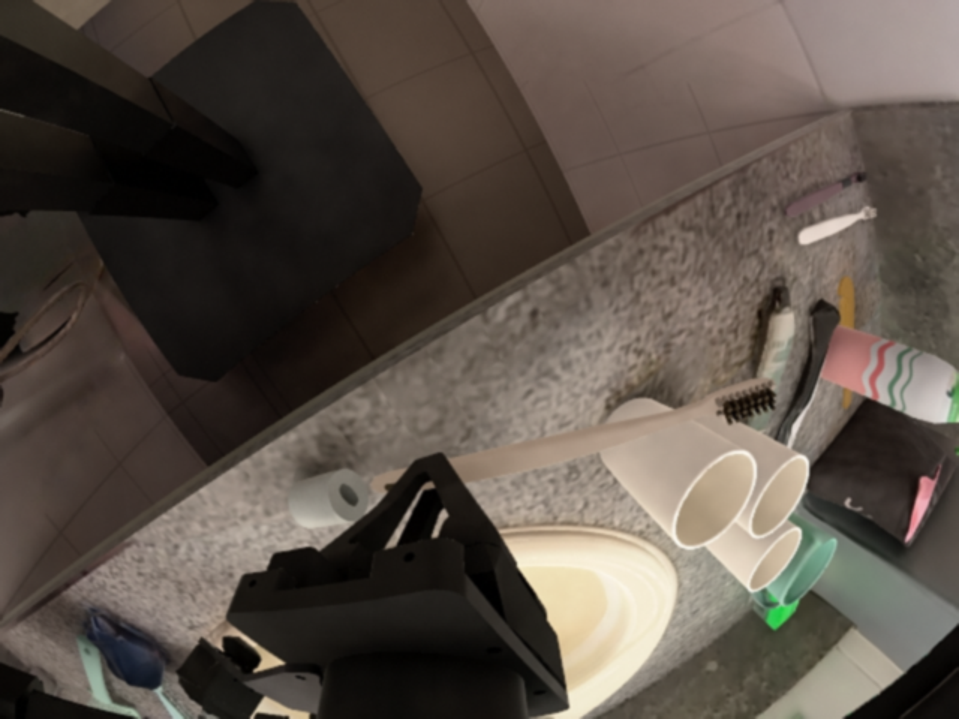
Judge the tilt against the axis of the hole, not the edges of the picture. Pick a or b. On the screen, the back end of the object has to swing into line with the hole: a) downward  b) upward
b

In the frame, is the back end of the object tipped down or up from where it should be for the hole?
down

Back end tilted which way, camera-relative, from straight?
Away from the camera.

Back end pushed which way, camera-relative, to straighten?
Toward the camera.

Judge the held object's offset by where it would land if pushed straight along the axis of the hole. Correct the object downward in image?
Yes
